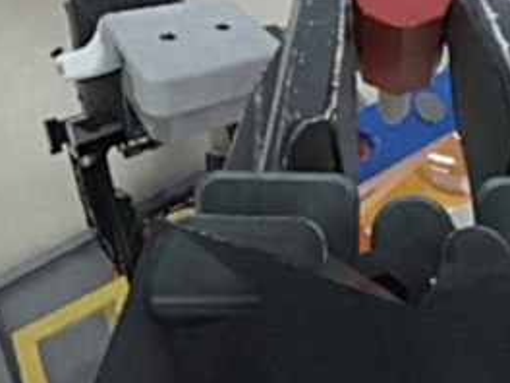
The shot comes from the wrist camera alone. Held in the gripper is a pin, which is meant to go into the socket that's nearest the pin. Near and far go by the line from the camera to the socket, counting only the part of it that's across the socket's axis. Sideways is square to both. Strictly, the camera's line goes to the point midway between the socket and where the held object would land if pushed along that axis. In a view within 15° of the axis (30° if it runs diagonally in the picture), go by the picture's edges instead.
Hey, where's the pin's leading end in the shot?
(391, 116)
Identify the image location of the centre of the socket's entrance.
(362, 143)
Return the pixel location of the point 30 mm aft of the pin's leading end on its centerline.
(399, 31)
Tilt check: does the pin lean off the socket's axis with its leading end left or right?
right
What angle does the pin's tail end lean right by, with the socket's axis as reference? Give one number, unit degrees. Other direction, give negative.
-18.5
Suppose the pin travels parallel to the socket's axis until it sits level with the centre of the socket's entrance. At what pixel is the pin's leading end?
(352, 159)
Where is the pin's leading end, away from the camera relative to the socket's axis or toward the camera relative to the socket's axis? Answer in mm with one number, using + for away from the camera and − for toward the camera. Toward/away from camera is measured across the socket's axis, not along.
-5.9
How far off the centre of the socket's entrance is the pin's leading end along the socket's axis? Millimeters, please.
24.4 mm
